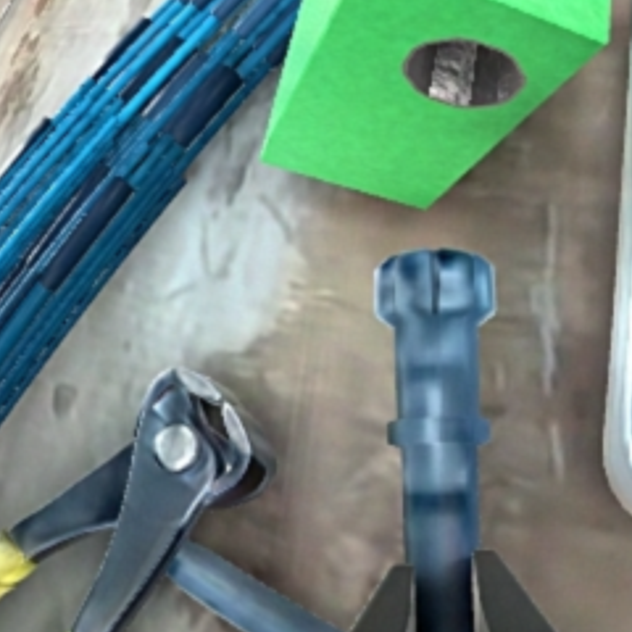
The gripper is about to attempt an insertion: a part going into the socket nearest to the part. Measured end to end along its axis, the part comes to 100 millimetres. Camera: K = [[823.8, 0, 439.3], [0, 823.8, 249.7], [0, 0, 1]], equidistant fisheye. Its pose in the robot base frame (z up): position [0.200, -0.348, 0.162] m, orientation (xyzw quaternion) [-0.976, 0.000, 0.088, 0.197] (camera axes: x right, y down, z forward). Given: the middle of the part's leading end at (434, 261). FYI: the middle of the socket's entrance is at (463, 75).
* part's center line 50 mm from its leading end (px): (444, 600)
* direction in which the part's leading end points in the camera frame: [-0.03, -0.96, 0.28]
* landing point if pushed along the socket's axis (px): (459, 88)
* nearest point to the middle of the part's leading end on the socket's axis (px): (438, 252)
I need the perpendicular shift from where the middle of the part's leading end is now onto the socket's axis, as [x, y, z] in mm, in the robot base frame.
[1.3, -0.1, 3.8]
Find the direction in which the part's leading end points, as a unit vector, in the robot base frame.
[-0.04, 0.99, 0.13]
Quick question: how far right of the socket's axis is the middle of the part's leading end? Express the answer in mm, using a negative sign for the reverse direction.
-0.4
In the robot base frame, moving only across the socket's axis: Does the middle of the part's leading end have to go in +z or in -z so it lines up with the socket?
+z
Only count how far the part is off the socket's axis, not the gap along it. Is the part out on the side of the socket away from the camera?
Yes
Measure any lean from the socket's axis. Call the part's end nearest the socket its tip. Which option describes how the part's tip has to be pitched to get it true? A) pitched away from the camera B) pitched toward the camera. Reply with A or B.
A
